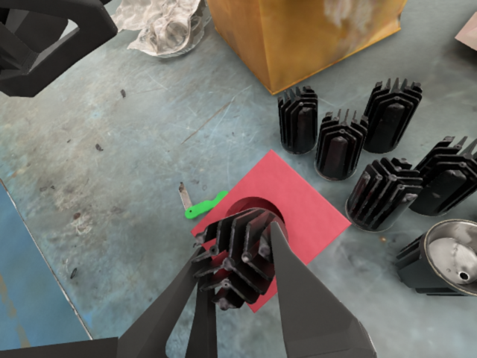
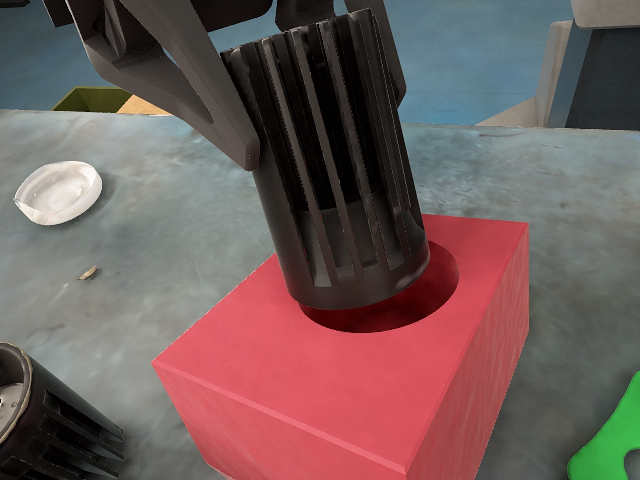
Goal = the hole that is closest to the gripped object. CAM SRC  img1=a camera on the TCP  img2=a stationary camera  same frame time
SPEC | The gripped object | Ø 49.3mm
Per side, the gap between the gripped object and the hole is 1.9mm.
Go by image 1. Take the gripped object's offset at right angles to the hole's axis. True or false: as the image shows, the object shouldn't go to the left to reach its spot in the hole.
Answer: False

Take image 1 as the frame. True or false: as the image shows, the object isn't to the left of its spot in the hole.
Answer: True

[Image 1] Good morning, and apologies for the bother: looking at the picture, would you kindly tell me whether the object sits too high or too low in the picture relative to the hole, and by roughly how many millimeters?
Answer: Too low, by 7 mm

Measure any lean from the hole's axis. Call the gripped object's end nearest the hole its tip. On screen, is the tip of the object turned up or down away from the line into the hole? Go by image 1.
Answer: up
